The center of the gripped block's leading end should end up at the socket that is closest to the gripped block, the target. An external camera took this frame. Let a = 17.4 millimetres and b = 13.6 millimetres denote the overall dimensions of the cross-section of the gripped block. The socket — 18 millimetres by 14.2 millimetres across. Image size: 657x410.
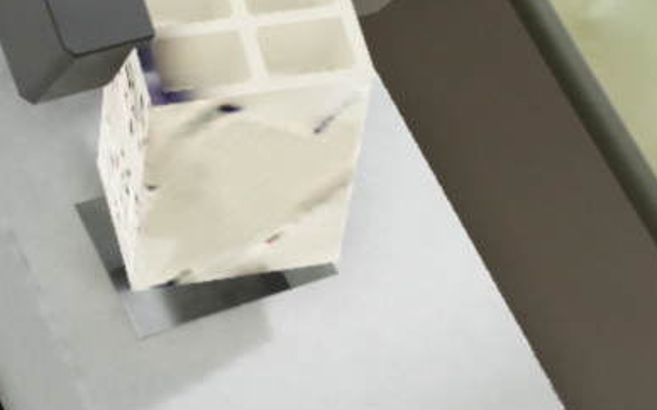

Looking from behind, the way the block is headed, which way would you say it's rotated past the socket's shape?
Clockwise.
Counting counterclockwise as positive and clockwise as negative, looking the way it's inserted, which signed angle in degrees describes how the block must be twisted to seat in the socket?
10°
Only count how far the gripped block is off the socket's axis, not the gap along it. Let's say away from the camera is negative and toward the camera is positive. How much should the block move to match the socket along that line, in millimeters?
-1.4 mm
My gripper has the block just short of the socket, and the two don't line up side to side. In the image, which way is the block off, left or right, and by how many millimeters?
Right, 0.7 mm
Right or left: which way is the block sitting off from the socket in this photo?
right
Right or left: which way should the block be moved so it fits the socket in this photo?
left
